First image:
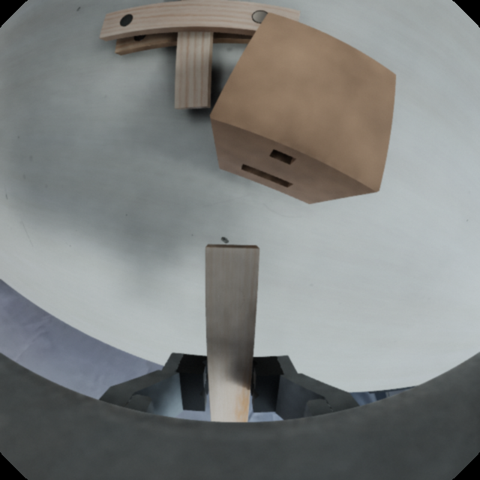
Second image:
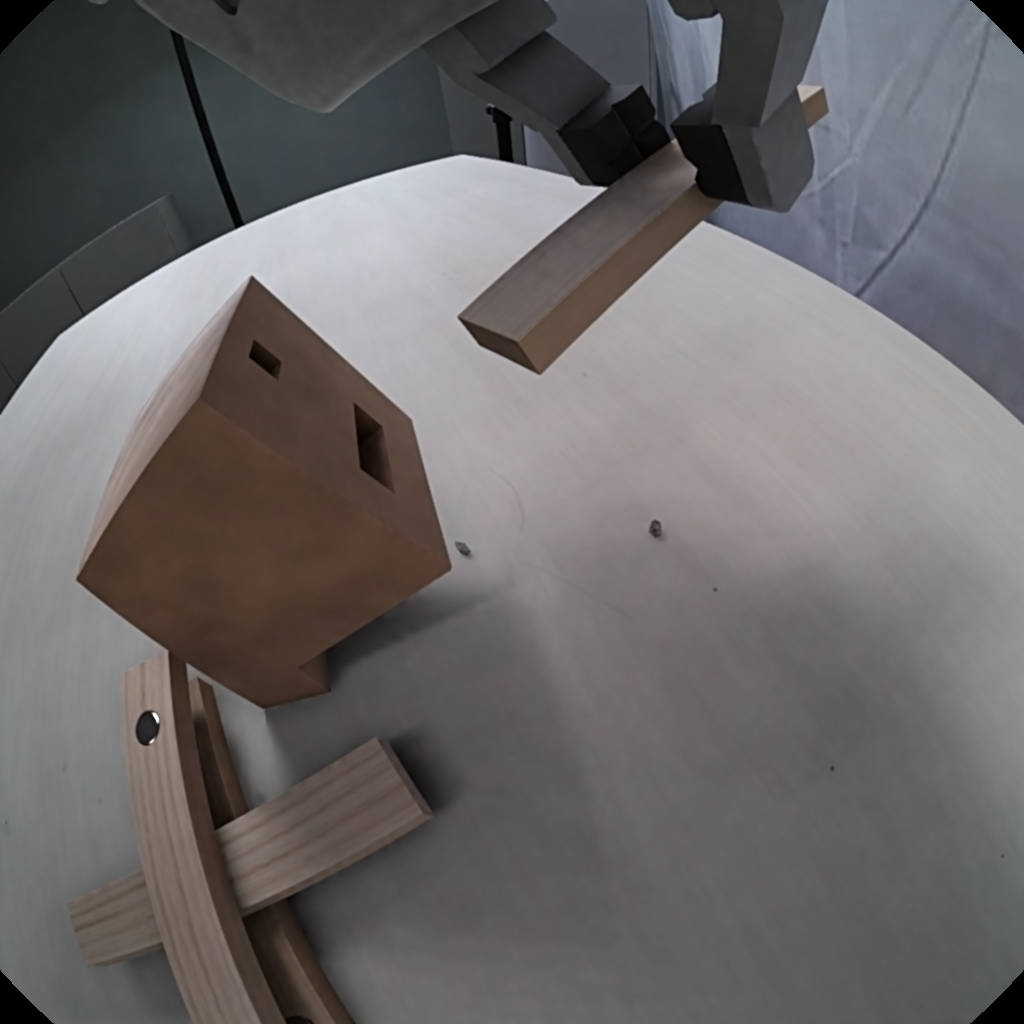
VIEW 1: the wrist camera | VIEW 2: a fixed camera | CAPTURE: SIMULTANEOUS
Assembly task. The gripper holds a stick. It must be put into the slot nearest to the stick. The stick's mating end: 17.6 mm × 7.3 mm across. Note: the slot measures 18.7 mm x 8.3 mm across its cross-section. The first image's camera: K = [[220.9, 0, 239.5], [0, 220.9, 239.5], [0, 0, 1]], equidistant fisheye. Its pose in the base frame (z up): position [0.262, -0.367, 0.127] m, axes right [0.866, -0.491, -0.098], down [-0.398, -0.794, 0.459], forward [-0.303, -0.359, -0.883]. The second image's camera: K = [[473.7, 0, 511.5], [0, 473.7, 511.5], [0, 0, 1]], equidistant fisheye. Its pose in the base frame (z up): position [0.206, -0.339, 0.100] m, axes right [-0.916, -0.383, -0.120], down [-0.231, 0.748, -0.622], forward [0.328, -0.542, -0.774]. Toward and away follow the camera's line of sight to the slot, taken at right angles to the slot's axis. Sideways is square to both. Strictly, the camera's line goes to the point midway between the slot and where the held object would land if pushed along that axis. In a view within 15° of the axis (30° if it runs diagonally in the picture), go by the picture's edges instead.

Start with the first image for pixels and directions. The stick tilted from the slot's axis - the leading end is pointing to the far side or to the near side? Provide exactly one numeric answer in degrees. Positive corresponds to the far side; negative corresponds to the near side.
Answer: -3

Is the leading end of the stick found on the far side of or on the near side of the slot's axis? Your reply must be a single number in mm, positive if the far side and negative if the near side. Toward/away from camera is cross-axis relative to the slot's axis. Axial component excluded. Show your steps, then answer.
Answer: The first image: leading end at x=232, y=245, slot at x=266, y=176
The second image: leading end at x=495, y=344, slot at x=372, y=445
Let g be the gap along the axis, d the offset away from the first image's camera, and s the offset to the right in the first image
s ≈ -2.4 mm
In the first image it looks 25.4 mm out along the axis: 0.97 g + 0.24 d = 25.4
In the second image it looks -1.1 mm across the axis (down is positive): 0.8 d - 0.6 s = -1.1
Solving: g = 27.0 mm, d = -3.2 mm
So: -3.2

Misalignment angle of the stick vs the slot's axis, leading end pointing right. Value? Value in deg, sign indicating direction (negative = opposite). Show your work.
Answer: Leading end at x=232, y=245
50 mm back along its center line: x=229, y=367
If it were straight, that would be at x=189, y=362
The difference has a component of 39.2 px right
At about 2.48 px/mm, that's 39.2 / 2.48 = 15.8 mm
Its rear end leans asin(15.8 / 50) = 18° that way, so its leading end points left
So: -18

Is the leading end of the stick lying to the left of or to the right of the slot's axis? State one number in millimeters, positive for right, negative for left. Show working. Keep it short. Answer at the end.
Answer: Leading end at x=232, y=245, slot at x=266, y=176
Gap along the axis ≈ 27.0 mm
Pushed straight in, it lands at x=260, y=171
Its miss has a component of 7.0 px left
Scale that way ≈ 2.89 px/mm
Offset = 7.0 / 2.89 = 2.4 mm
So: -2.4
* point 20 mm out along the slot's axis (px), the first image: x=246, y=228
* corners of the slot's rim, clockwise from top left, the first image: x=242, y=163, x=293, y=184, x=287, y=187, x=240, y=169
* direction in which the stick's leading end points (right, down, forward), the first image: [0.04, -0.99, -0.11]
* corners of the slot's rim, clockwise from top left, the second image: x=353, y=401, x=383, y=426, x=395, y=494, x=360, y=468
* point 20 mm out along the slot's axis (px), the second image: x=465, y=374
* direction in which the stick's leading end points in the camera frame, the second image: [-0.69, 0.73, -0.01]
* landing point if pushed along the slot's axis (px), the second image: x=361, y=445

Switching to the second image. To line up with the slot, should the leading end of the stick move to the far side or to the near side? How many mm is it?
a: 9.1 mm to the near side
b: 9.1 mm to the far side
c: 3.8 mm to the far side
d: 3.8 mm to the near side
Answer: c

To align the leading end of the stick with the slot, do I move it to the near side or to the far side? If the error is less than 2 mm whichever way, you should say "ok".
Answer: far side
